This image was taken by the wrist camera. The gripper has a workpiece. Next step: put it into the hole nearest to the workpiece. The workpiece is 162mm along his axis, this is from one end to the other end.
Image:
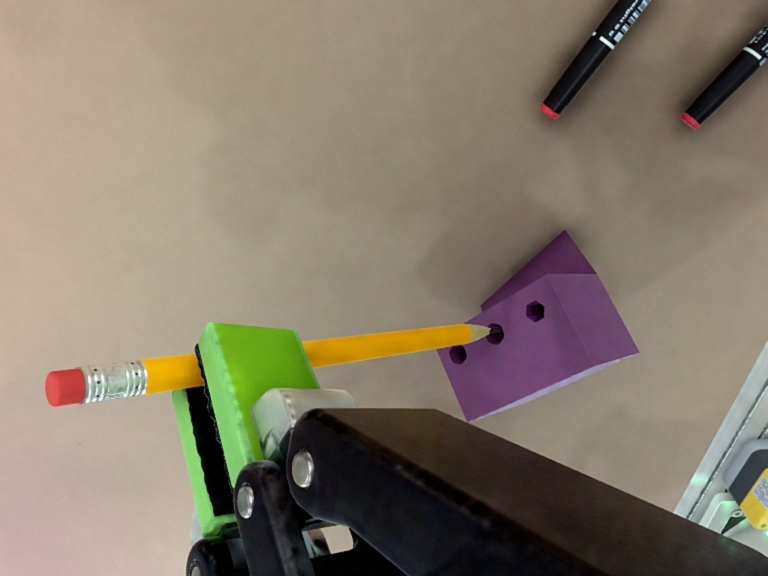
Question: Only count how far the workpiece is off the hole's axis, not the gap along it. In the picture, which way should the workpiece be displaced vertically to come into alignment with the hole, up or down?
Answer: Down
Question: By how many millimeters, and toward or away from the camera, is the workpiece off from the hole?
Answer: 5.0 mm toward the camera.
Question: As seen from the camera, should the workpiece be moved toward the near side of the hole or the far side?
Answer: far
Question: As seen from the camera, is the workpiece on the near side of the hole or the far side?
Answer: near
